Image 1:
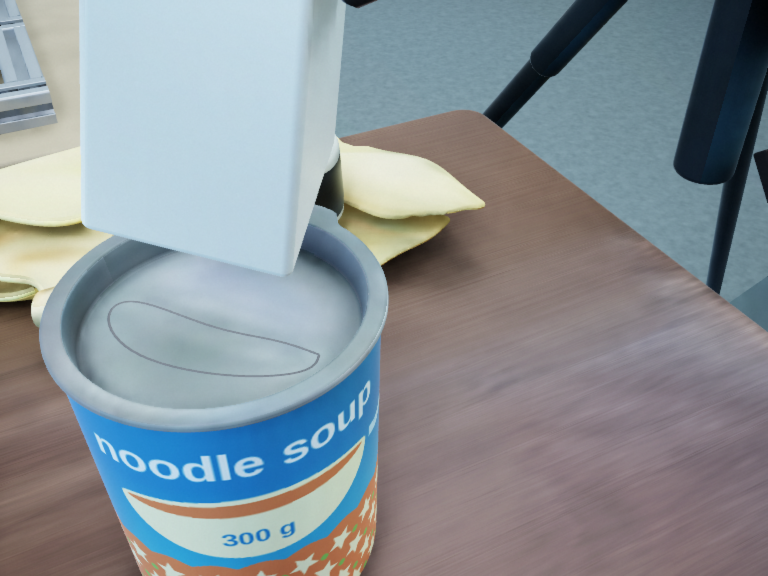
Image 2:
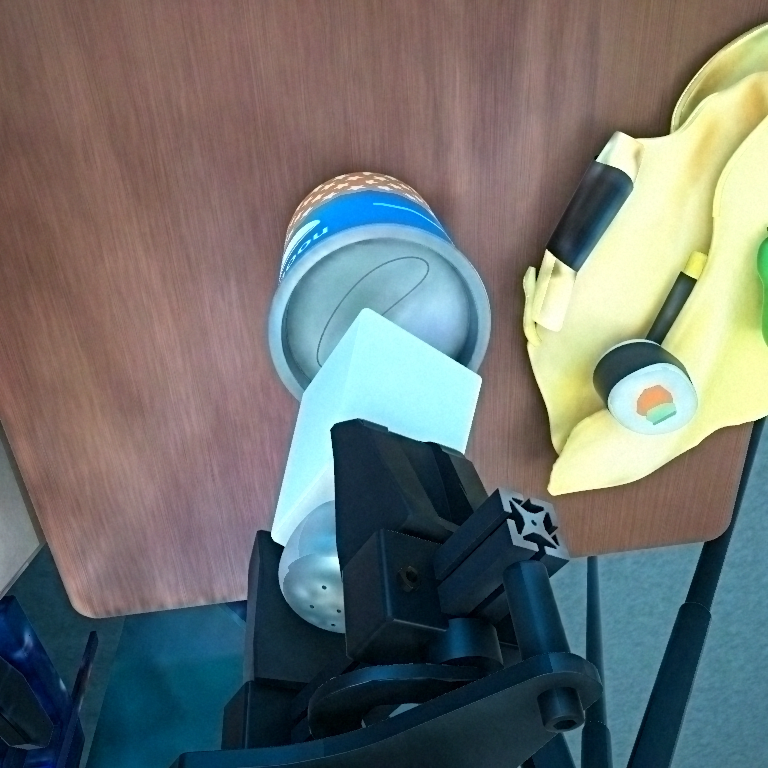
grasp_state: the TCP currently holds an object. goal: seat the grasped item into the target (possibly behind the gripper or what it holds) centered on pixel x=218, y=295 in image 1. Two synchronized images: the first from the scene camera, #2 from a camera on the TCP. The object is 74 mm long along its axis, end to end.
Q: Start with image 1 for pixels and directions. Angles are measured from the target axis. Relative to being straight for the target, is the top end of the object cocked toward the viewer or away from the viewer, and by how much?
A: Toward the viewer, 14°

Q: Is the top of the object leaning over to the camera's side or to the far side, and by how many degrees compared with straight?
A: To the camera's side, 14 degrees.

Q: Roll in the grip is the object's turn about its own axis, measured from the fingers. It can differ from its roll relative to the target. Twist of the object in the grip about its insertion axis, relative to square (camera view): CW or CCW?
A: CW

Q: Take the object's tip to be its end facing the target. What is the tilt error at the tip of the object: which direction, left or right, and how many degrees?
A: Left, 8°

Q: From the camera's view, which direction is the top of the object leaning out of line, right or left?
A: Right

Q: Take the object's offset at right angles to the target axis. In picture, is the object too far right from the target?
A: Yes

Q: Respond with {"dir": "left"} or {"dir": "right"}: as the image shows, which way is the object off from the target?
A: {"dir": "right"}
